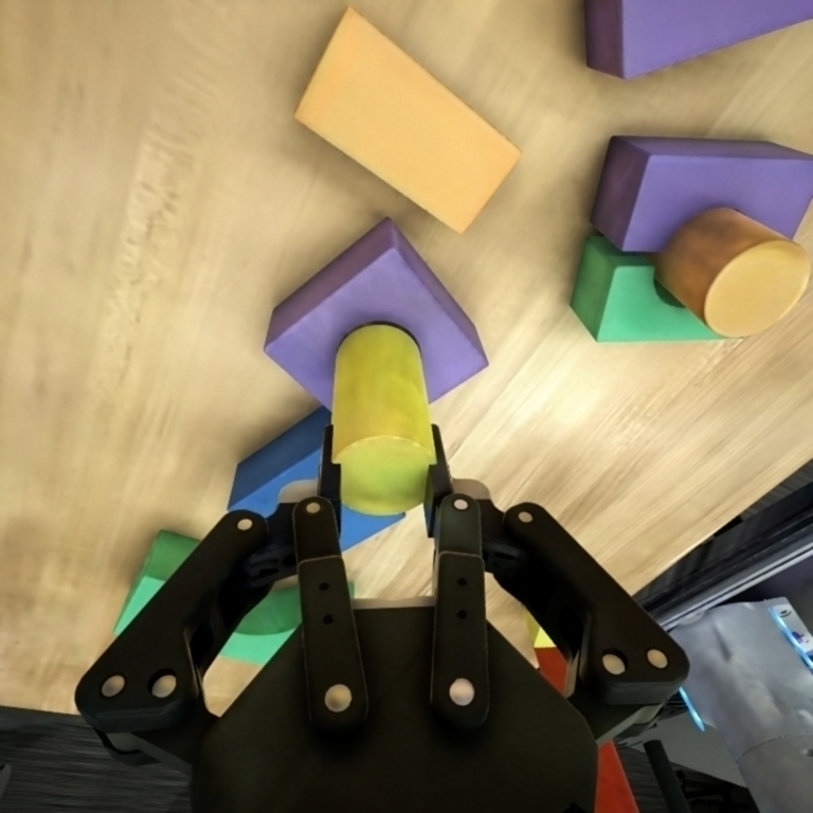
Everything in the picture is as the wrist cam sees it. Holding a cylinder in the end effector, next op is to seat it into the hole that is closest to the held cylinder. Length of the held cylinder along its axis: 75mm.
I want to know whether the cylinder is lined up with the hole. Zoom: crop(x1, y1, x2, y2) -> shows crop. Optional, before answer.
crop(240, 280, 540, 580)
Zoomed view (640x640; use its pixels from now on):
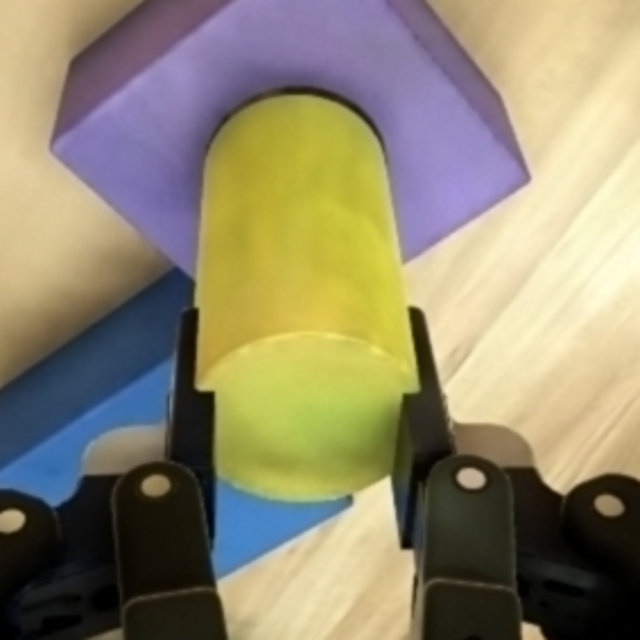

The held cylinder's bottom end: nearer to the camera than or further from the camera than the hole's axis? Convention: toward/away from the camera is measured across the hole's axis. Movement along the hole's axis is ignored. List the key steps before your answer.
Leading end at (295, 172), hole at (296, 166)
Gap along the axis ≈ 5.0 mm
Pushed straight in, it lands at (294, 159)
Its miss has a component of 6.9 px nearer to the camera
Scale that way ≈ 3.92 px/mm
Offset = 6.9 / 3.92 = 1.8 mm
Answer: nearer
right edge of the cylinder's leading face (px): (385, 167)
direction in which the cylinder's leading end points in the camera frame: [-0.07, -0.61, 0.79]
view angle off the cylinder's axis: 33°
